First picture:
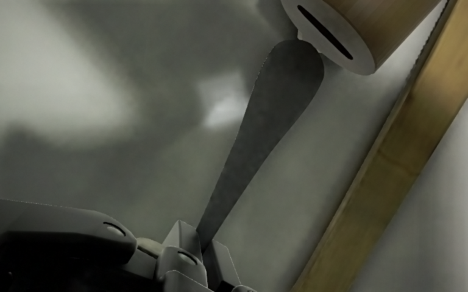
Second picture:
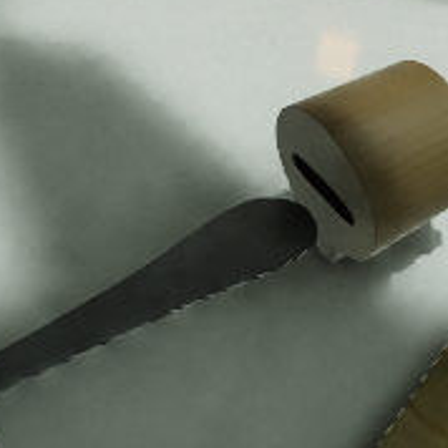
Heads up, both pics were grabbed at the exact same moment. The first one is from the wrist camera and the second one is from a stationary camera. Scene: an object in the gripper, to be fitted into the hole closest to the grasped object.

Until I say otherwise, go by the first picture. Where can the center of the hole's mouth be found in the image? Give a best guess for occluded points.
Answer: (325, 32)
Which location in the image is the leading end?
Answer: (309, 44)
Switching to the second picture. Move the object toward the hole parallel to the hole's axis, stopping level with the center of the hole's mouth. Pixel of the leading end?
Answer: (320, 201)
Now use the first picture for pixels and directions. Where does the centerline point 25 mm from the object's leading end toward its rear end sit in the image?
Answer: (278, 99)
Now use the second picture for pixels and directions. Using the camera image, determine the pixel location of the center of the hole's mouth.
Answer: (322, 187)
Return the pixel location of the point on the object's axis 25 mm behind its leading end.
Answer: (230, 250)
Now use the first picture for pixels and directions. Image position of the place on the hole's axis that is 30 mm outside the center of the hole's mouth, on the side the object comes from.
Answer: (268, 94)
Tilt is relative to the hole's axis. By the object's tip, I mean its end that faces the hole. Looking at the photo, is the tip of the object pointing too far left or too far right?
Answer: It's pointing too far left.
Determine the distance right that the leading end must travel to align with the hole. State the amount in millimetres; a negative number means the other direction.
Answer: 1.6
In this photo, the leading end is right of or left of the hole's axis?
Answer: Left
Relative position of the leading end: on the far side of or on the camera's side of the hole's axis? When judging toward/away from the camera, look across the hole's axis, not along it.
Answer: Far side
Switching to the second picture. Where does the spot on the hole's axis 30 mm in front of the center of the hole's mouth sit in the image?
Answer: (216, 241)
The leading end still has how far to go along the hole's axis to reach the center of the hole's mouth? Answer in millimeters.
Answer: 5.1 mm
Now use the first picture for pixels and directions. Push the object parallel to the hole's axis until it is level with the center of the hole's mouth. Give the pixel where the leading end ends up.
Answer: (318, 34)
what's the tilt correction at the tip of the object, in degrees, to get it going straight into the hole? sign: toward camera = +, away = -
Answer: +14°
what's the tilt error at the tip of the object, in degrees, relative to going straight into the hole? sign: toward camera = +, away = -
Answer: -14°
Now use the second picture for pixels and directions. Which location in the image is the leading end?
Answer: (304, 209)
